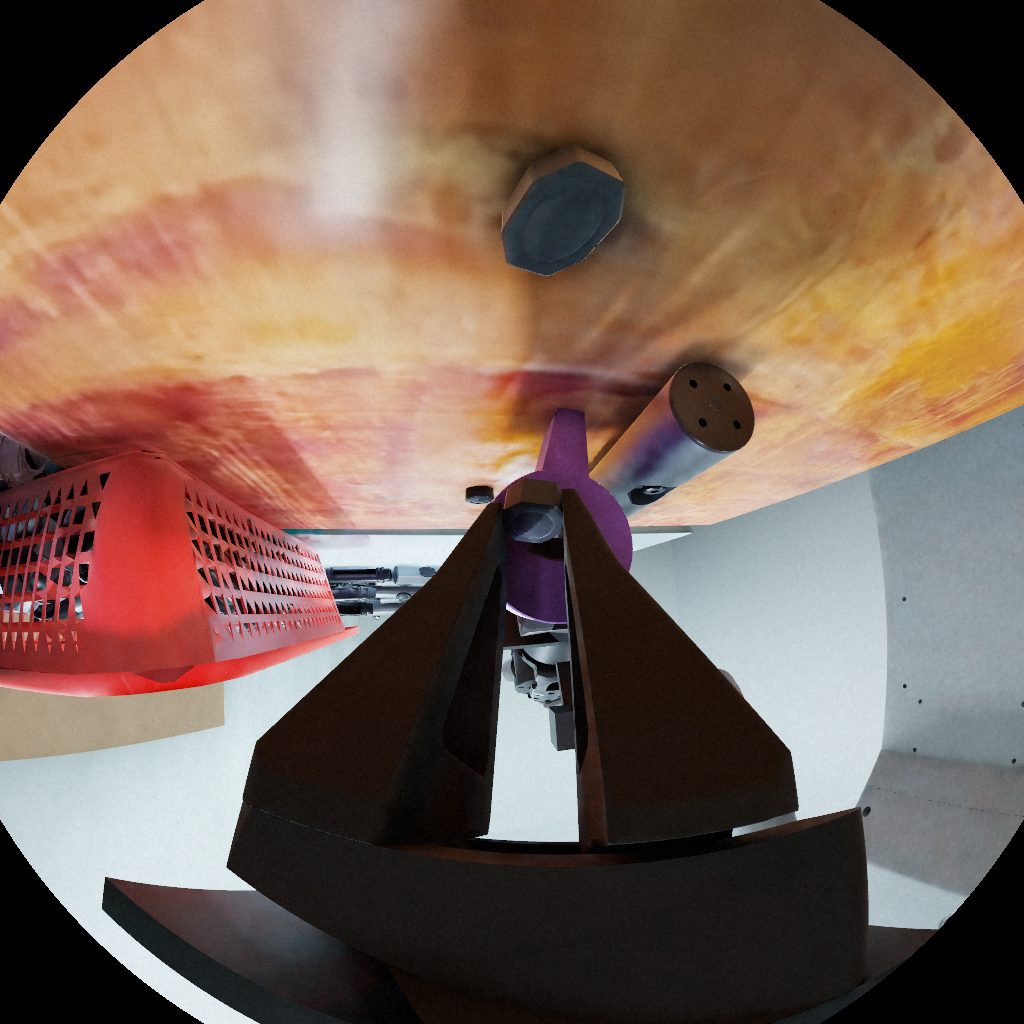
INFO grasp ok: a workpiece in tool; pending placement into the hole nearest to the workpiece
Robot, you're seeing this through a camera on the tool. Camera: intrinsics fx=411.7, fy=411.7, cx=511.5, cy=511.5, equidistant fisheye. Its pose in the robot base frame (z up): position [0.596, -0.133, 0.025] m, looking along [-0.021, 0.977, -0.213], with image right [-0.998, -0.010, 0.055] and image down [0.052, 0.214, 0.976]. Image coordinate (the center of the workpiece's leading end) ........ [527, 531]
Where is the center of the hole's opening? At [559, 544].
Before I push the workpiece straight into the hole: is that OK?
Not yet. Tilt the workpiece's back end 12 deg down in the image, pivoting on its leading end. Shift the workpiece 9 mm right and 3 mm down in the image. Then guide it straight in.
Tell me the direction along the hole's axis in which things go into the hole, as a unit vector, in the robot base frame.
[0.09, 1.00, 0.00]
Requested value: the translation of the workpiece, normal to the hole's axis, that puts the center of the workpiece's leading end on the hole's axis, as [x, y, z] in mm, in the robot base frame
[-9.2, 0.8, 3.3]
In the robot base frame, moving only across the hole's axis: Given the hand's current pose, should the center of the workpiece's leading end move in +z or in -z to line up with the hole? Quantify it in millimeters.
+z, 3 mm
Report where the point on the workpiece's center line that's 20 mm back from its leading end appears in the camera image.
[538, 497]
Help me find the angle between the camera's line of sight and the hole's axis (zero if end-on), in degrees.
15 deg
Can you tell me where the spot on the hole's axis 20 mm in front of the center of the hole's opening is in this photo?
[578, 531]
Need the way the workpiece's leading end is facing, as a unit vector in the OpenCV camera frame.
[-0.08, 0.42, 0.90]
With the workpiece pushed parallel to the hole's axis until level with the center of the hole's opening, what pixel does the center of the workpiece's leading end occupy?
[526, 533]
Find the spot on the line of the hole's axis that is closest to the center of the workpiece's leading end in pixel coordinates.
[562, 542]
